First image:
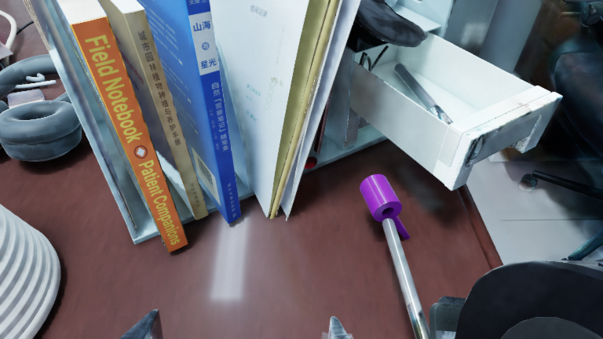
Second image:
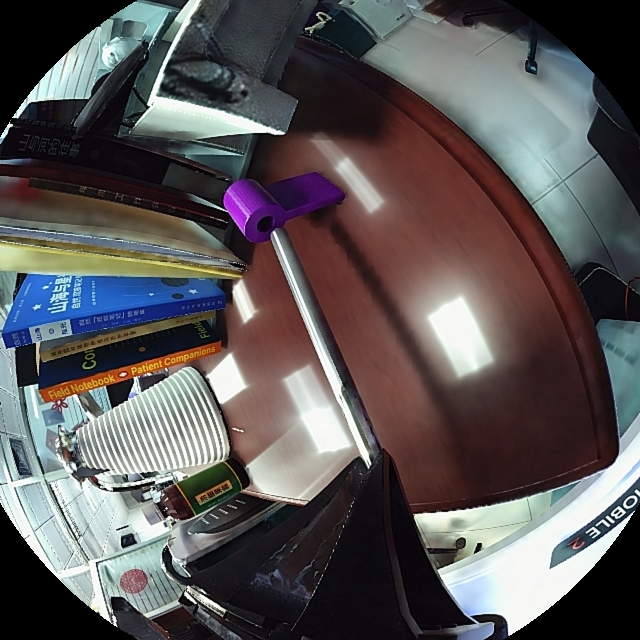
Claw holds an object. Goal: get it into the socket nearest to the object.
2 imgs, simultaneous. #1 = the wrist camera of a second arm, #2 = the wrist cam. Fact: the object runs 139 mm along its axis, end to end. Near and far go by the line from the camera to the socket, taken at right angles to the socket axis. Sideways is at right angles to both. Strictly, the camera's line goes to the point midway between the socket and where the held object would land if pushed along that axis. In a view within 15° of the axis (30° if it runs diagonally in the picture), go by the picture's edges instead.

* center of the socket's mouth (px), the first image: (387, 211)
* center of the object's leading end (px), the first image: (387, 220)
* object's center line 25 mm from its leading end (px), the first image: (394, 242)
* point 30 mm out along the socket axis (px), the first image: (402, 239)
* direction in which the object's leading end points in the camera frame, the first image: [-0.05, -0.60, 0.80]
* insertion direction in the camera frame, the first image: [-0.25, -0.67, 0.70]
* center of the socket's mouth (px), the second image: (265, 224)
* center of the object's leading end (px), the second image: (277, 231)
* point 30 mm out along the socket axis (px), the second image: (293, 258)
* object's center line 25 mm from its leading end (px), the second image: (292, 265)
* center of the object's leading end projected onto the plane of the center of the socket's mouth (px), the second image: (274, 227)
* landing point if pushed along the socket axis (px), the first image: (385, 216)

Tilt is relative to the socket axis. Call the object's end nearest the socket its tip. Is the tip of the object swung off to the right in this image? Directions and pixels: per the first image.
Yes.

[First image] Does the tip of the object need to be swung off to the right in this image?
No.

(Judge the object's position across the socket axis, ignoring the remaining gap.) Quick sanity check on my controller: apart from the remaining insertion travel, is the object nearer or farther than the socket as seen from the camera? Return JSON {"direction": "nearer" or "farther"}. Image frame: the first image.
{"direction": "farther"}

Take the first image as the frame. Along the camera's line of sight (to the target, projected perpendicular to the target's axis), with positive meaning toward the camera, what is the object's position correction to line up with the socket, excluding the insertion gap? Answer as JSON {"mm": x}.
{"mm": 5.2}

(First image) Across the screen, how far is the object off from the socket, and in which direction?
3.9 mm to the left

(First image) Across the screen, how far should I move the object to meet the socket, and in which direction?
3.9 mm to the right

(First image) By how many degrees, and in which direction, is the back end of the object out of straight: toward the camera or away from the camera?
11°, toward the camera

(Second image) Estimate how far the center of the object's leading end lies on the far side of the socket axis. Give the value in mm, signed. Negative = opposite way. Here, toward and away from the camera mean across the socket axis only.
6.1
